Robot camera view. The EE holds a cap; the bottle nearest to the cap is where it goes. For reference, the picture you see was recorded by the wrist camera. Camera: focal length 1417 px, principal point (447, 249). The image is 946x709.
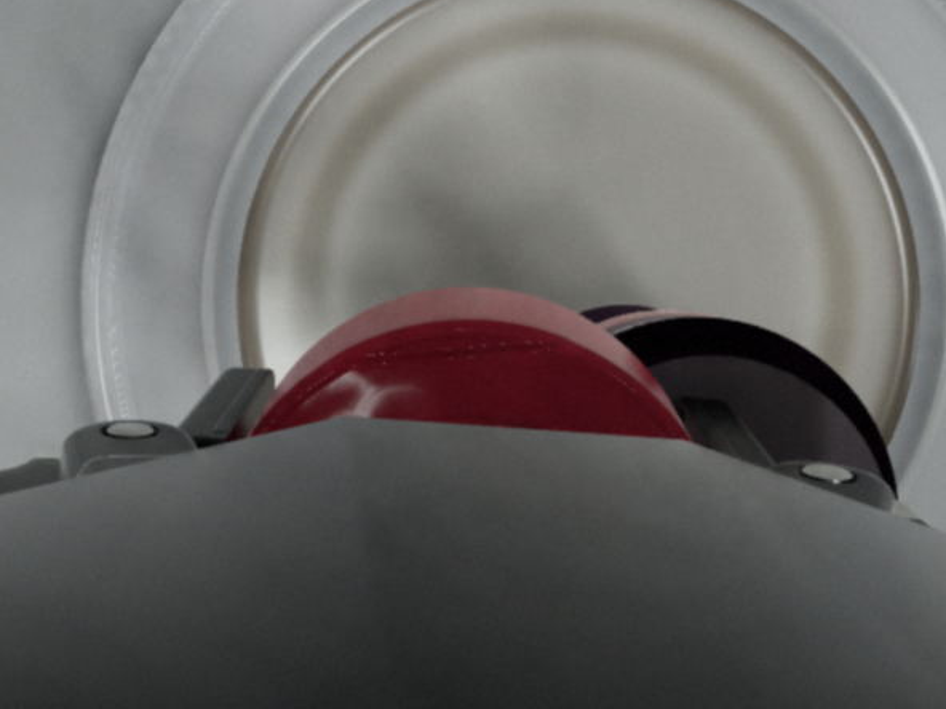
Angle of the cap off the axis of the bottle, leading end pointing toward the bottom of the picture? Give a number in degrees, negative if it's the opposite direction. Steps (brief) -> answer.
Leading end at (468, 513)
10 mm back along its center line: (468, 543)
If it were straight, that would be at (467, 530)
The difference has a component of 12.6 px toward the bottom of the picture
At about 9.93 px/mm, that's 12.6 / 9.93 = 1.3 mm
Its rear end leans asin(1.3 / 10) = 7° that way, so its leading end points toward the top of the picture
So: -7
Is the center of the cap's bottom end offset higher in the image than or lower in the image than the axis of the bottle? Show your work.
Leading end at (468, 513), bottle at (712, 533)
Gap along the axis ≈ 15.4 mm
Pushed straight on, it lands at (470, 491)
Its miss has a component of 41.1 px toward the top of the picture
Scale that way ≈ 8.45 px/mm
Offset = 41.1 / 8.45 = 4.9 mm
So: higher
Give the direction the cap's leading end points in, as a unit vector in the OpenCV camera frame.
[0.02, -0.11, 0.99]
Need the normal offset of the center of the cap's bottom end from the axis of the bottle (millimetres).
29.1 mm
